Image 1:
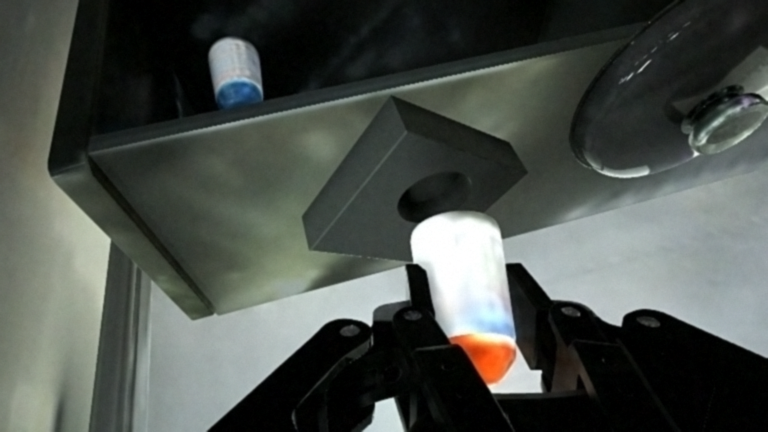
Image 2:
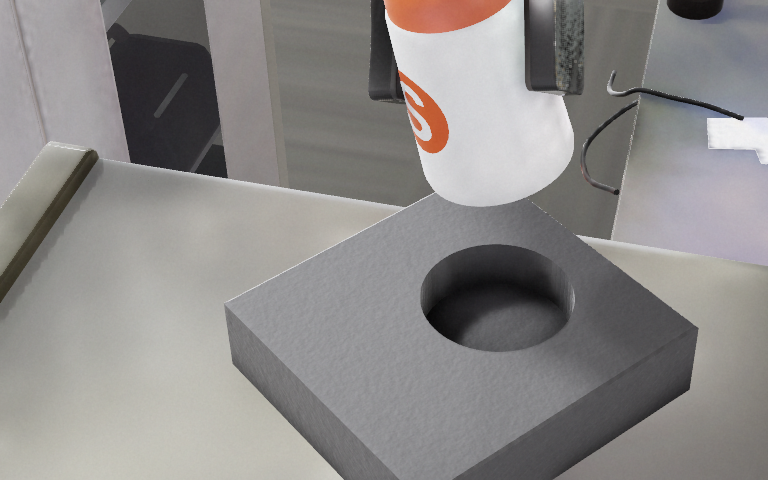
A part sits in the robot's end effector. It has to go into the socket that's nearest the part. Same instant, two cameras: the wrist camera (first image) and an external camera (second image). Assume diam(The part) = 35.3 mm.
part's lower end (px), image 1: [454, 233]
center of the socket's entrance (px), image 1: [434, 198]
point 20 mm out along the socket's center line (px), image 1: [450, 233]
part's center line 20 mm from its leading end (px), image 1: [461, 279]
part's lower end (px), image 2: [500, 158]
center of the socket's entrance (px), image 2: [497, 296]
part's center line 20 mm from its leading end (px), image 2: [480, 88]
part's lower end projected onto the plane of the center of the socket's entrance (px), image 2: [497, 252]
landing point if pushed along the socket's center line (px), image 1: [430, 179]

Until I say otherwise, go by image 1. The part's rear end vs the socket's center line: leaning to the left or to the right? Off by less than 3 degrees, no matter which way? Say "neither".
left

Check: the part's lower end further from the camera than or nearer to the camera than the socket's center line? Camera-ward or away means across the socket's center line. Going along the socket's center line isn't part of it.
nearer

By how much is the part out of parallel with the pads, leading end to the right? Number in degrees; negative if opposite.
-0.5

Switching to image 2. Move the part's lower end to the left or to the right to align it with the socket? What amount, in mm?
0 mm
